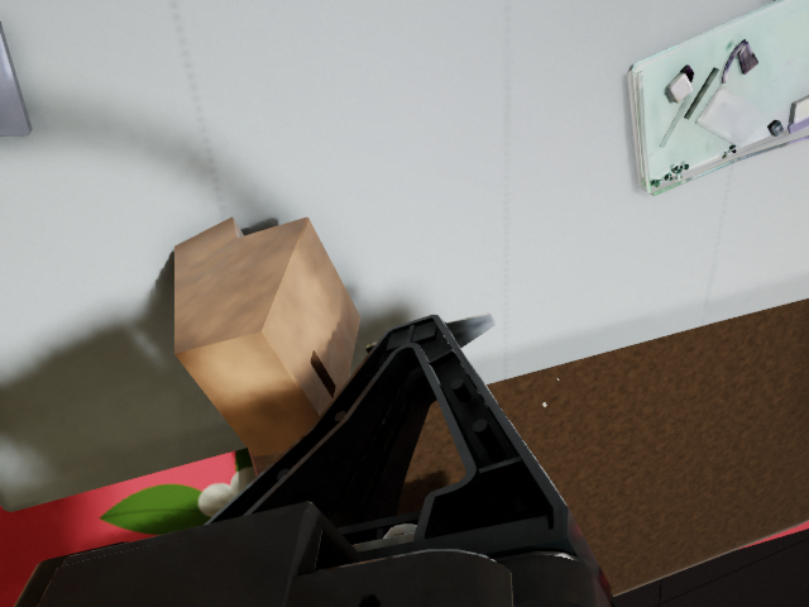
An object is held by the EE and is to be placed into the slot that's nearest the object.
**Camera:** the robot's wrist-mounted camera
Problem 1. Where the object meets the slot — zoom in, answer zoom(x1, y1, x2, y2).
zoom(280, 250, 530, 500)
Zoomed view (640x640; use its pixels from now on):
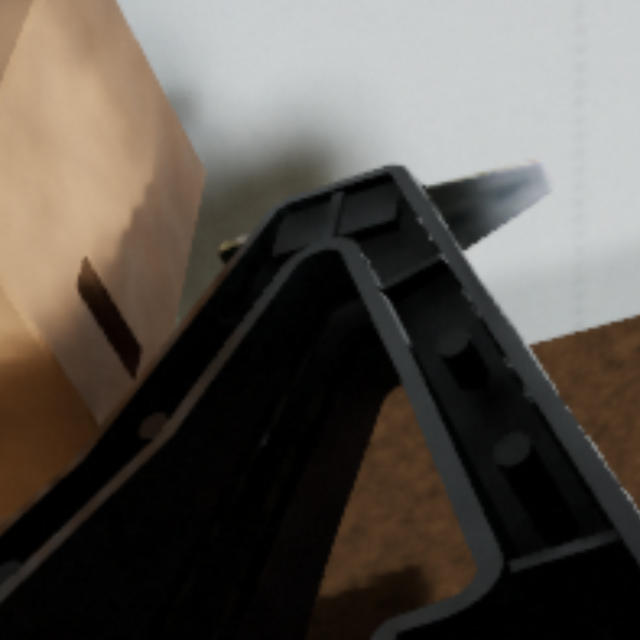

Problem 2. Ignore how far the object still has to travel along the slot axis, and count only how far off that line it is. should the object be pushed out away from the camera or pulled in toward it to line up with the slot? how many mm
pulled in toward the camera, 1.5 mm

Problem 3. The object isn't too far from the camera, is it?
Yes, it is.
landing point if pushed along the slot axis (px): [115, 311]
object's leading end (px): [239, 283]
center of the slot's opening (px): [110, 319]
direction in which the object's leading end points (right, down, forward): [-0.91, 0.32, 0.27]
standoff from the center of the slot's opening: 13.4 mm

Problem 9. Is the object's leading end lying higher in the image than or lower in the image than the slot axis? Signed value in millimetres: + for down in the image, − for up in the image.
-0.6

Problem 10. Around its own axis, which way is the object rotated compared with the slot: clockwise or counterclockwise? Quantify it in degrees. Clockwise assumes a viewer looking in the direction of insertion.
1.7° counterclockwise

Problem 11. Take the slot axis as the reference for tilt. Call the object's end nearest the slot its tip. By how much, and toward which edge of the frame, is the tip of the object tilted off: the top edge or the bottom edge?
5.4° toward the bottom edge
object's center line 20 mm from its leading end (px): [431, 219]
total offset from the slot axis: 1.6 mm
